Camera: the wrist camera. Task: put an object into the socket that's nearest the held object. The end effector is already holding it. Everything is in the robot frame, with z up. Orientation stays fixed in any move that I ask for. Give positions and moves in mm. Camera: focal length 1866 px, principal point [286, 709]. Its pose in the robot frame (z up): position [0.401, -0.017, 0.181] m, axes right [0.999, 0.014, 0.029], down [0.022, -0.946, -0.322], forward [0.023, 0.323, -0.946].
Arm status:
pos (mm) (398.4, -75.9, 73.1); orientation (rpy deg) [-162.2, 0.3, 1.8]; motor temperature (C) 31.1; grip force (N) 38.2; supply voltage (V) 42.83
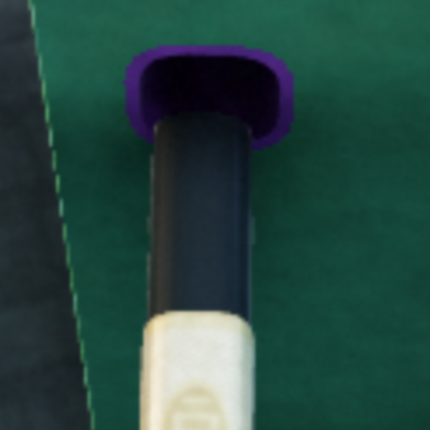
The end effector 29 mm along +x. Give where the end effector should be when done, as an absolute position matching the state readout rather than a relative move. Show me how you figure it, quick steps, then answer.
Now at (398.4, -75.9, 73.1)
Move by (29.0, 0.0, 0.0)
x: 398.4 + 29.0 = 427.4
y: -75.9 + 0.0 = -75.9
z: 73.1 + 0.0 = 73.1
Answer: (427.4, -75.9, 73.1)
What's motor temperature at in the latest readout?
31.1 C
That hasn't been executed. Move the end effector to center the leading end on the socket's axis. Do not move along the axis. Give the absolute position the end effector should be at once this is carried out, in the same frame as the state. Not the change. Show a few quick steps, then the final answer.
Now at (398.4, -75.9, 73.1)
Move by (0.5, 0.0, 3.3)
x: 398.4 + 0.5 = 398.9
y: -75.9 + 0.0 = -75.9
z: 73.1 + 3.3 = 76.4
Answer: (398.9, -75.9, 76.4)
